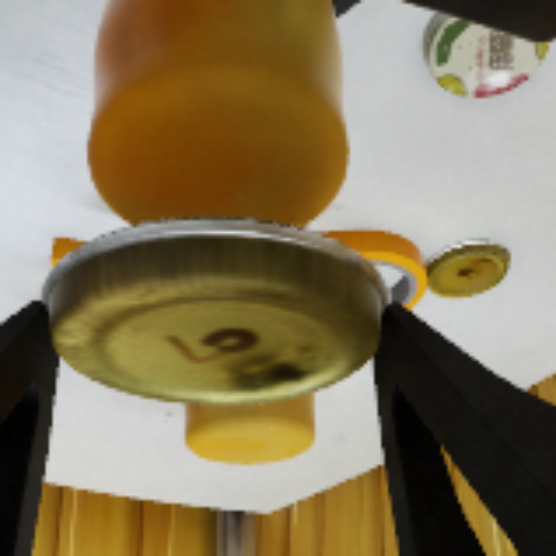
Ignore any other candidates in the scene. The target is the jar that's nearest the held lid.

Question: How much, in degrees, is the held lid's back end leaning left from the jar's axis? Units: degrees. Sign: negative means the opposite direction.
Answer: +1

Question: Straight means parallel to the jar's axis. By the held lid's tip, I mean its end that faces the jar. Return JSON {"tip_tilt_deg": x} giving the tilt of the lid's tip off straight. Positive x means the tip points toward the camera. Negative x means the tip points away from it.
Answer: {"tip_tilt_deg": 4}

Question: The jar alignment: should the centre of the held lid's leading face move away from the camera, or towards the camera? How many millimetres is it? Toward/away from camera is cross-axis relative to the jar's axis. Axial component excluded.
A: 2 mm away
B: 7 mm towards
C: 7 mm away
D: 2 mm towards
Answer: D
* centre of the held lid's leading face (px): (215, 307)
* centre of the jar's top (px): (218, 182)
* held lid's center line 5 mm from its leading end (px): (215, 333)
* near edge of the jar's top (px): (218, 87)
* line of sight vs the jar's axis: 49°
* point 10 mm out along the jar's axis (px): (218, 223)
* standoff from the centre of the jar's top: 26 mm
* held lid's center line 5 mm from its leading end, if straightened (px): (215, 332)
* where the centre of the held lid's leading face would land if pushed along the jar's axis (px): (215, 190)
